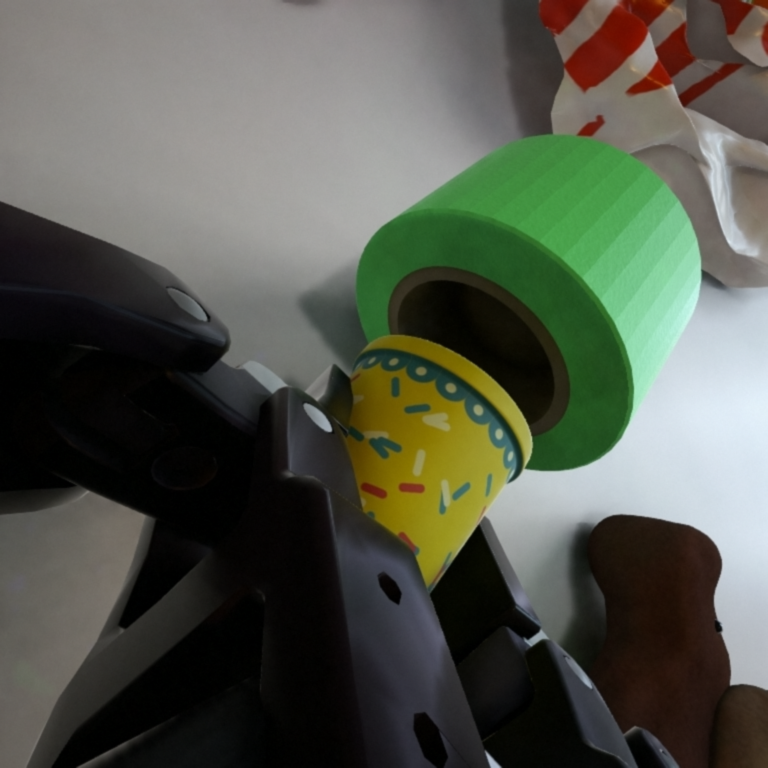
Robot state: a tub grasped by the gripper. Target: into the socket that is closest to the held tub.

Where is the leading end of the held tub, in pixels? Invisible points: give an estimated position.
(440, 408)
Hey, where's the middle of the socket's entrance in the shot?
(467, 360)
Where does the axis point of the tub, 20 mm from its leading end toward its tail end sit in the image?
(395, 471)
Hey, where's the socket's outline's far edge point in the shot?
(435, 395)
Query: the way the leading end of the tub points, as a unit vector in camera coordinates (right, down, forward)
[0.57, -0.68, 0.46]
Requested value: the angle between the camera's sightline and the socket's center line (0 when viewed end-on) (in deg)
52.0
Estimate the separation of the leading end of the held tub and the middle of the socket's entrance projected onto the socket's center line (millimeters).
18.4
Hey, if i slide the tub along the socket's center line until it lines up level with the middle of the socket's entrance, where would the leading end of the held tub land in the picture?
(480, 364)
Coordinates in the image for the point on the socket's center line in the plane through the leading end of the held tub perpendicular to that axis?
(427, 402)
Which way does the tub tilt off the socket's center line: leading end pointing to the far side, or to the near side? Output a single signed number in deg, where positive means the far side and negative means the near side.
-1.4
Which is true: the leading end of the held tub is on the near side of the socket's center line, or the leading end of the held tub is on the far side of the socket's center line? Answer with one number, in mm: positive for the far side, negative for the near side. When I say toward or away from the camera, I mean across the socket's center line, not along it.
-2.2
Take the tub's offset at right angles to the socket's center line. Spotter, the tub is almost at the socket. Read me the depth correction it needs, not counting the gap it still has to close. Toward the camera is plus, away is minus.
-2.2 mm
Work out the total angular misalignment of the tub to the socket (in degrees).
6.0
